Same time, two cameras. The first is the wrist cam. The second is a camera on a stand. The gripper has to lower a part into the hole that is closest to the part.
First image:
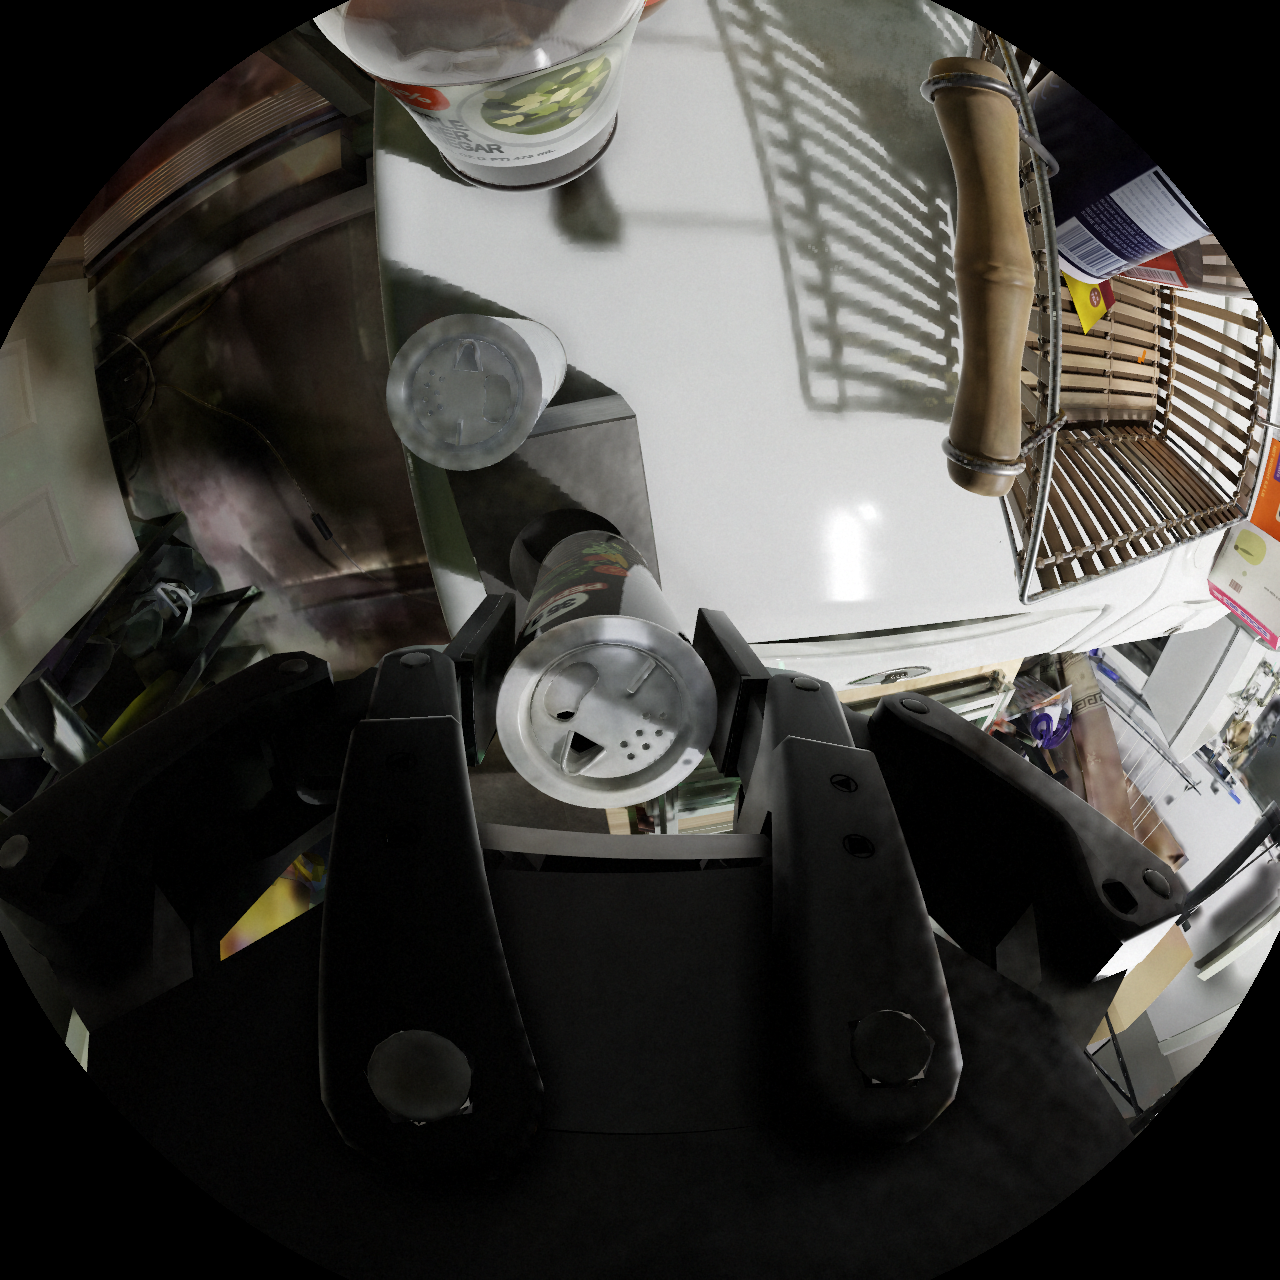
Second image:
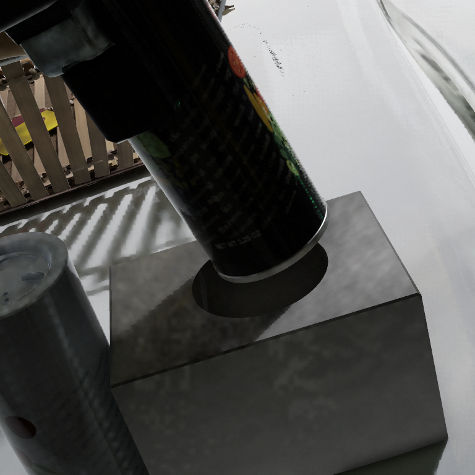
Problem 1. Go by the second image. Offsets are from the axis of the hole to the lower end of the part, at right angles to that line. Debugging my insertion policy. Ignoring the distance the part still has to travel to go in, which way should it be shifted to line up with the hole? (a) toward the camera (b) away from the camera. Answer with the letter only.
a
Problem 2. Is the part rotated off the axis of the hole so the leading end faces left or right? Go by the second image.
Right
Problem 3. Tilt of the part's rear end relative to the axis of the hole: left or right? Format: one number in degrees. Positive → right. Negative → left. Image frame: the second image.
-14
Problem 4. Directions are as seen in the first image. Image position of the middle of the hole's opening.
(569, 565)
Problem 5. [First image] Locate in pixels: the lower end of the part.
(594, 586)
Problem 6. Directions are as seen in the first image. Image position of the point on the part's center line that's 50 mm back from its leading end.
(599, 638)
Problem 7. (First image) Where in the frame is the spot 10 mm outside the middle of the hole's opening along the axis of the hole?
(569, 578)
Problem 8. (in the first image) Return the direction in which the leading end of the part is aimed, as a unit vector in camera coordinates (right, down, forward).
[-0.11, -0.37, 0.92]
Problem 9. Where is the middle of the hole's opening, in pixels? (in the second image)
(259, 273)
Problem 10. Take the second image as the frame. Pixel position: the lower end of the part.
(272, 238)
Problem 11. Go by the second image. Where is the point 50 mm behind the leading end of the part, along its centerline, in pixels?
(190, 109)
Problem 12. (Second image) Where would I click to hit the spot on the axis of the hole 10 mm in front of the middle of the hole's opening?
(251, 246)
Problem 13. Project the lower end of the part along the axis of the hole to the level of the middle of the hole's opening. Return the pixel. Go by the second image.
(277, 254)
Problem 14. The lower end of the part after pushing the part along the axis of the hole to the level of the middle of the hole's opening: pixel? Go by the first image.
(593, 578)
